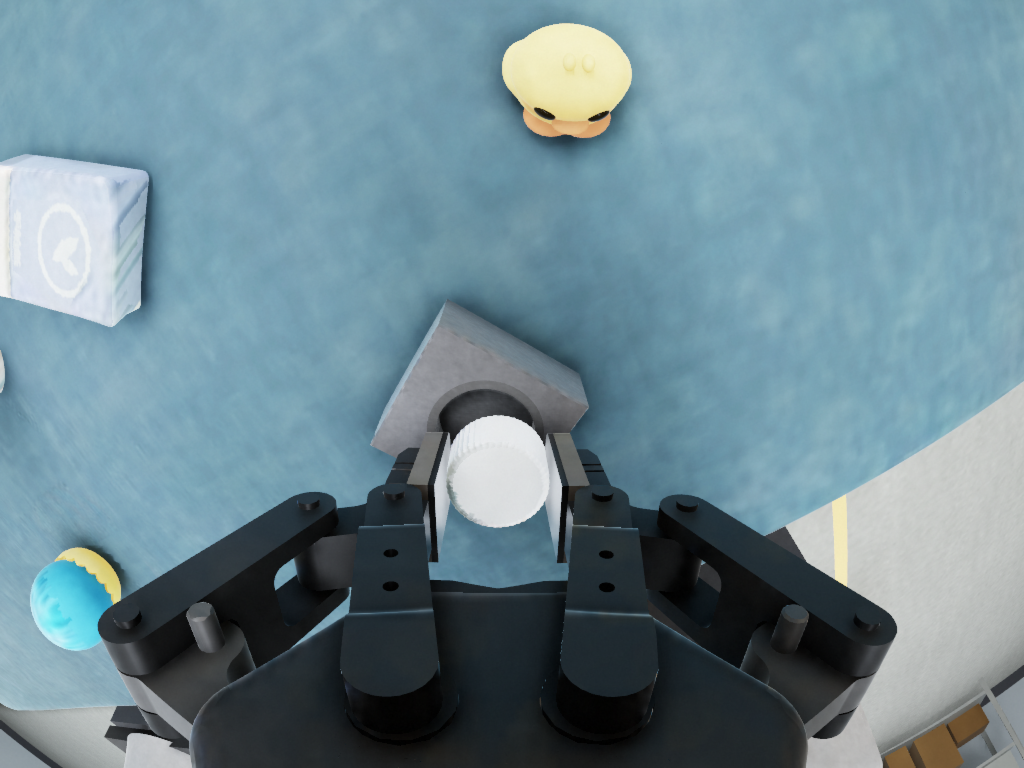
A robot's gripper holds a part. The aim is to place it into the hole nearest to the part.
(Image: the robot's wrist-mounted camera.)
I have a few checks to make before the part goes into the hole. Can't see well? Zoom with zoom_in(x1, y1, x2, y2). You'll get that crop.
zoom_in(380, 300, 630, 550)
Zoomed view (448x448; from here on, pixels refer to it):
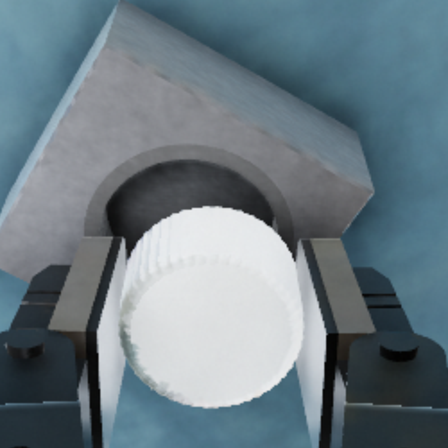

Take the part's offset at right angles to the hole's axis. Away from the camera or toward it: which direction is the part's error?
Away from the camera.

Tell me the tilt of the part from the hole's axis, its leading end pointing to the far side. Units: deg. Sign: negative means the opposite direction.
6.7
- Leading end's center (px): [211, 285]
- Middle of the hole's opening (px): [188, 238]
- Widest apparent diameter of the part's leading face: 174 px
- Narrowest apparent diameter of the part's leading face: 153 px
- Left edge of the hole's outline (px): [99, 235]
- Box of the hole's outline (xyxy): [99, 159, 277, 310]
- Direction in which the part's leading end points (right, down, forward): [-0.02, -0.33, 0.94]
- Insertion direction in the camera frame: [-0.01, -0.44, 0.90]
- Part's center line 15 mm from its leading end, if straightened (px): [210, 339]
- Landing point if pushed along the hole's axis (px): [211, 270]
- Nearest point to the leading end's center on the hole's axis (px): [187, 254]
